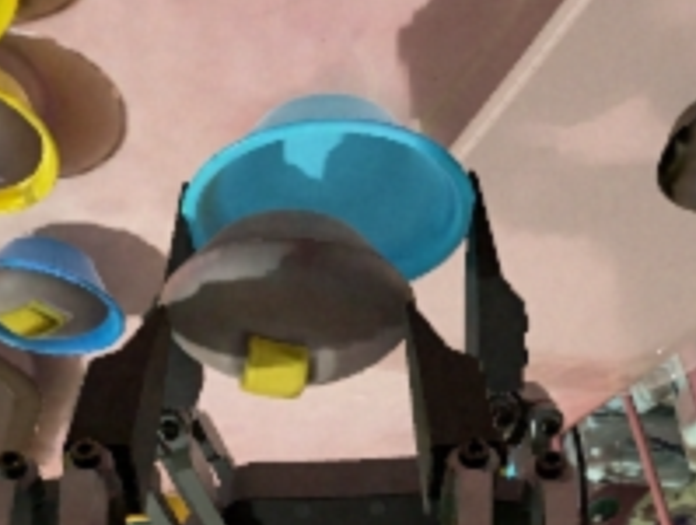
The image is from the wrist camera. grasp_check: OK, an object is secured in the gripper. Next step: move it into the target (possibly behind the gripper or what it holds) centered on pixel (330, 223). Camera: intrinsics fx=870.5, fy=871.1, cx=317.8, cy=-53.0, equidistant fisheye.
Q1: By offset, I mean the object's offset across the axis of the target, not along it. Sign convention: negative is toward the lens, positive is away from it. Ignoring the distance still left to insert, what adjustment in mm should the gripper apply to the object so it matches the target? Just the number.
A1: -4.0
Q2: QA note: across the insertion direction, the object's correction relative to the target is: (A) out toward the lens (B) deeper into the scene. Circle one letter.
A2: A
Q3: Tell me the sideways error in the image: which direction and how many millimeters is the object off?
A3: Left, 10.7 mm
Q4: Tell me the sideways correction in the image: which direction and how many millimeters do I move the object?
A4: Right, 10.7 mm
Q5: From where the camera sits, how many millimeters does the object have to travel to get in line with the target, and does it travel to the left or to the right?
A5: 10.7 mm, to the right
